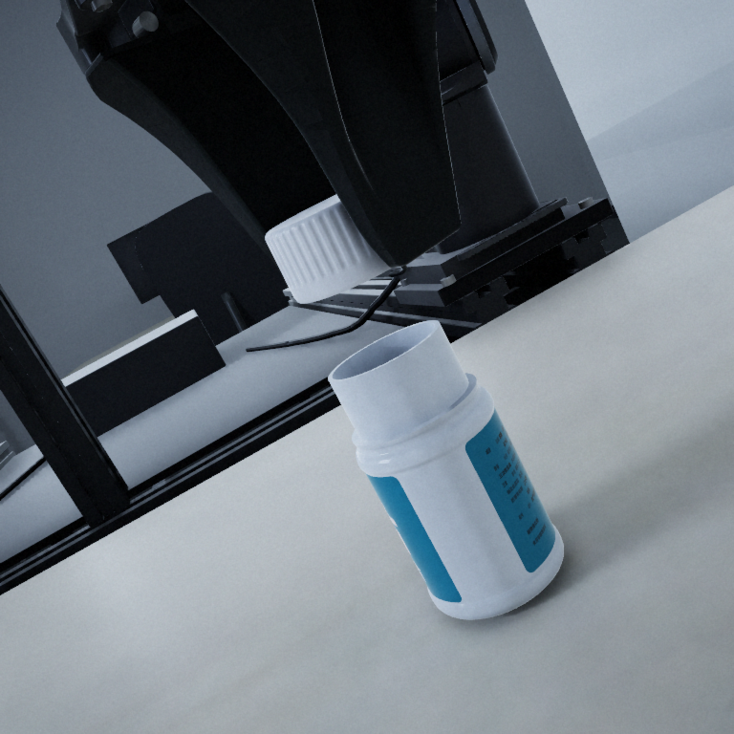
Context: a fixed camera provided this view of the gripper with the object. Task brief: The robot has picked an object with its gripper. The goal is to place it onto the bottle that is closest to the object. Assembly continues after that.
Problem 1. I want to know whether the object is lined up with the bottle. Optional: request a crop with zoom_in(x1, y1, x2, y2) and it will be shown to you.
zoom_in(180, 190, 470, 480)
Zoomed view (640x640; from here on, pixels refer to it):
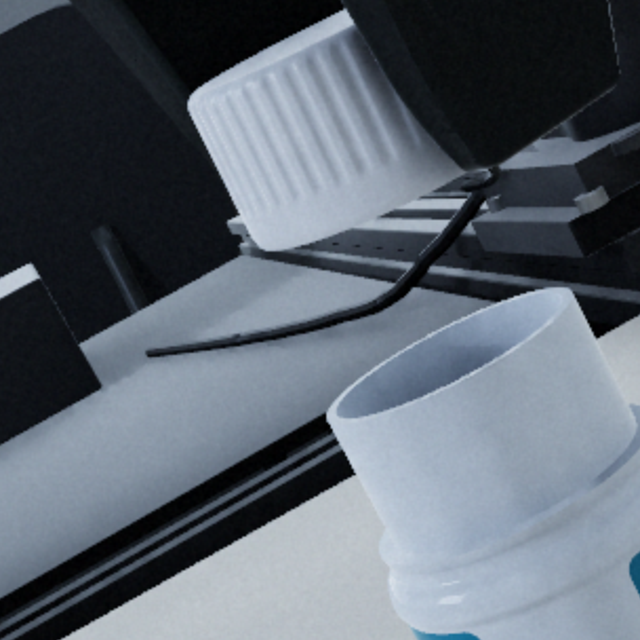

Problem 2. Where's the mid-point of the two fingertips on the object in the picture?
(410, 144)

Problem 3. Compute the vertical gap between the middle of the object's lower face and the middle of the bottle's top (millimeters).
19.6 mm

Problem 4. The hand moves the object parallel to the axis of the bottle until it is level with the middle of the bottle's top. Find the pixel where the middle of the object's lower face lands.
(481, 331)

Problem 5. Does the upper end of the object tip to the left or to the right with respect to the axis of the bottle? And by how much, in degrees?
right, 1°

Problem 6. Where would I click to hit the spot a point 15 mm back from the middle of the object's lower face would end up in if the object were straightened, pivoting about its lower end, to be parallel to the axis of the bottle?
(339, 52)

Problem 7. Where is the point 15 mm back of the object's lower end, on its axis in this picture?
(342, 51)

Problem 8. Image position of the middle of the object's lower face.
(402, 176)

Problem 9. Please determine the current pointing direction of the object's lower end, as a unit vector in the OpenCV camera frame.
[0.43, 0.86, 0.27]

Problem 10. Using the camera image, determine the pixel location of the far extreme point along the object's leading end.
(390, 156)

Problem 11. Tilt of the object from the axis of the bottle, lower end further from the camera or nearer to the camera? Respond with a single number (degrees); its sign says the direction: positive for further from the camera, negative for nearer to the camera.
3

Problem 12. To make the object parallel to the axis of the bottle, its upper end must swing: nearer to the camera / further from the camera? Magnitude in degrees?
further, 3°

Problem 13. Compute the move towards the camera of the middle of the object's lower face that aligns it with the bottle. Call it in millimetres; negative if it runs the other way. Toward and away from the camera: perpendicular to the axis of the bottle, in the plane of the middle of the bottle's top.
2.6

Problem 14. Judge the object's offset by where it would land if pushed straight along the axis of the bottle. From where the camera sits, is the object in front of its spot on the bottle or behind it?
behind

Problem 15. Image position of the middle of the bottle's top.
(448, 353)

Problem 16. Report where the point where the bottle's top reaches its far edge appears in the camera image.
(437, 330)
